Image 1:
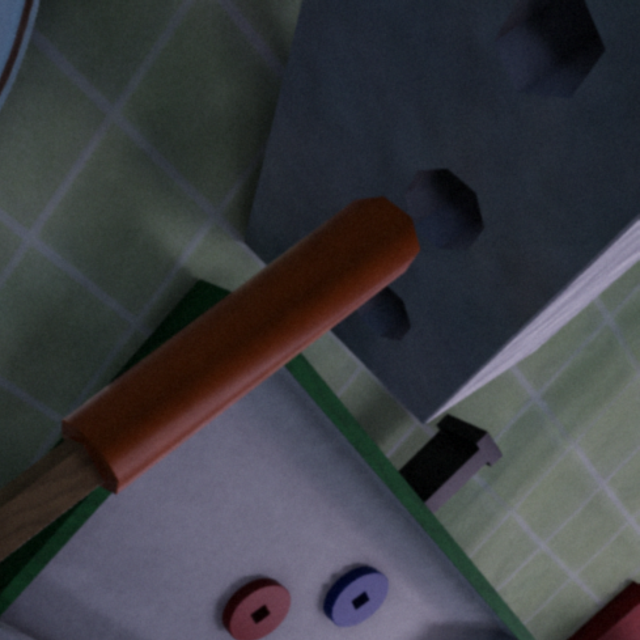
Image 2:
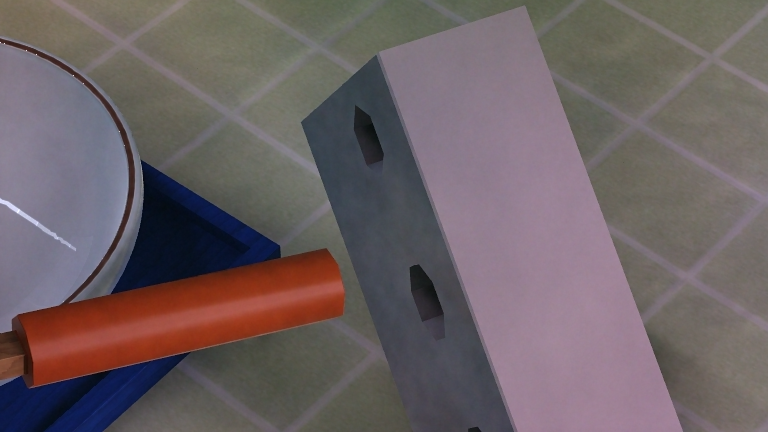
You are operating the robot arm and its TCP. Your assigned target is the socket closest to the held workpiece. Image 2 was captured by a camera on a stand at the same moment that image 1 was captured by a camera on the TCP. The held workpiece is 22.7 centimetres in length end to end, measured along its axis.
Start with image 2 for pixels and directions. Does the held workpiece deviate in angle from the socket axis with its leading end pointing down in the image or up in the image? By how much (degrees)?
down, 6.3 degrees
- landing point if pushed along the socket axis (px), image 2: [411, 255]
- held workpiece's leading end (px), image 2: [331, 283]
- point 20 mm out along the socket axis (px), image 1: [362, 264]
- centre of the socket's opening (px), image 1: [442, 210]
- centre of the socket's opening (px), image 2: [427, 302]
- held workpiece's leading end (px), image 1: [380, 235]
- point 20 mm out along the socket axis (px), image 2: [349, 330]
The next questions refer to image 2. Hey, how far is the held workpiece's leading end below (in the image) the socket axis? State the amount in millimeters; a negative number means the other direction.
-11.6
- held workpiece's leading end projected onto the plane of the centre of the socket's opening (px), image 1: [469, 174]
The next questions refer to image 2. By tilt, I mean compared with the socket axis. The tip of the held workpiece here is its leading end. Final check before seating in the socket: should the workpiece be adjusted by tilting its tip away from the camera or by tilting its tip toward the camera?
It should be adjusted by tilting its tip 5.0° toward the camera.
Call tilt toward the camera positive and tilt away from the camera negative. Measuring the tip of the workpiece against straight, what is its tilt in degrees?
-5.0°
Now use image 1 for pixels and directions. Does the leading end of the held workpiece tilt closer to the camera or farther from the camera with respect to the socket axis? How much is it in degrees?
farther, 7.5 degrees
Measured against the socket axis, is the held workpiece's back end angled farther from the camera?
no
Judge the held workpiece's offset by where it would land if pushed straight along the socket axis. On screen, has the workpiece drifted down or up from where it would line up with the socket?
Up
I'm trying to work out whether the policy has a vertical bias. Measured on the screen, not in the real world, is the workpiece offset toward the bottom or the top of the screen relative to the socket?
Top
